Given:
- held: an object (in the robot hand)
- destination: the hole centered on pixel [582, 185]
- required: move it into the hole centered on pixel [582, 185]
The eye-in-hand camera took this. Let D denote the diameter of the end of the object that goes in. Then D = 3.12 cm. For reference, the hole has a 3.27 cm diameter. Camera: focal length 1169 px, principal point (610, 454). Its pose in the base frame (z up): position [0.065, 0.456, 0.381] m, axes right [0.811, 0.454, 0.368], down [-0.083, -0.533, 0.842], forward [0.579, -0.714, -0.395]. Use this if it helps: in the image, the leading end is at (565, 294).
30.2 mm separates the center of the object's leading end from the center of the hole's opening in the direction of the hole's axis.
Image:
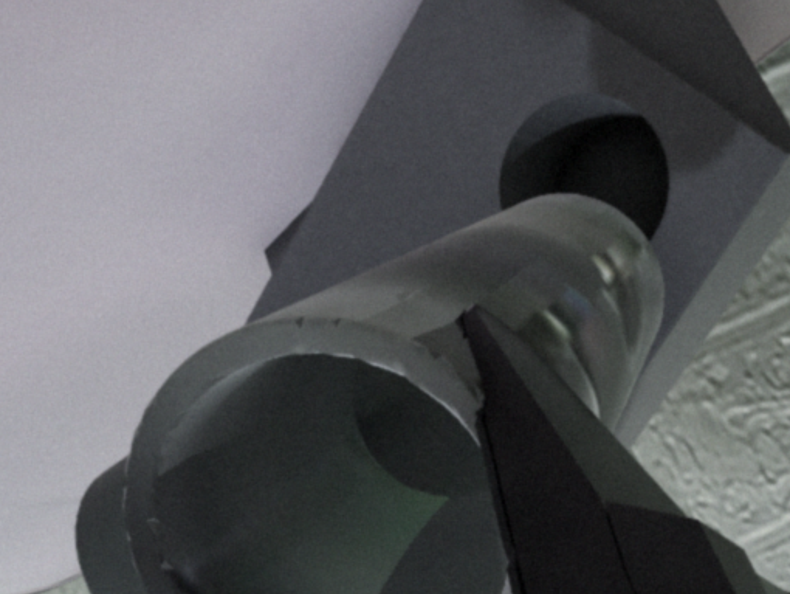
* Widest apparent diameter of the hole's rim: 185 px
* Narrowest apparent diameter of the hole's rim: 168 px
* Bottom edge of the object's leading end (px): (552, 389)
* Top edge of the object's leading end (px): (579, 194)
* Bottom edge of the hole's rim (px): (567, 275)
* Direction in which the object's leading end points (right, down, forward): [0.12, -0.29, 0.95]
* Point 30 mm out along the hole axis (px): (518, 167)
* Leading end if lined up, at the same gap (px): (517, 167)
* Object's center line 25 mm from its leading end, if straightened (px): (502, 292)
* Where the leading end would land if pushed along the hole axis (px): (623, 296)

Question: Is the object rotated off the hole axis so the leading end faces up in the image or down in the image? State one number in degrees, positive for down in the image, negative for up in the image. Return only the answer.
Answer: -8

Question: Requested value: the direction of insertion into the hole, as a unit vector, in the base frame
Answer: [0.81, -0.47, -0.36]

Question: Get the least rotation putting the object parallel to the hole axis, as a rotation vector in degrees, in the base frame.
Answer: [-6, -13, 4]

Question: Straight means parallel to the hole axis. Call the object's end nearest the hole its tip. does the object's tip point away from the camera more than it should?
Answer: yes

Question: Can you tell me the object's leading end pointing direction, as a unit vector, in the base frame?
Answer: [0.67, -0.47, -0.57]

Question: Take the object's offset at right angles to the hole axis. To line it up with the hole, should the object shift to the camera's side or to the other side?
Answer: the other side

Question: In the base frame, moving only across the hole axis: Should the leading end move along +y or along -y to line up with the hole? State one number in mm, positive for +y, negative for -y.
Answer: 7
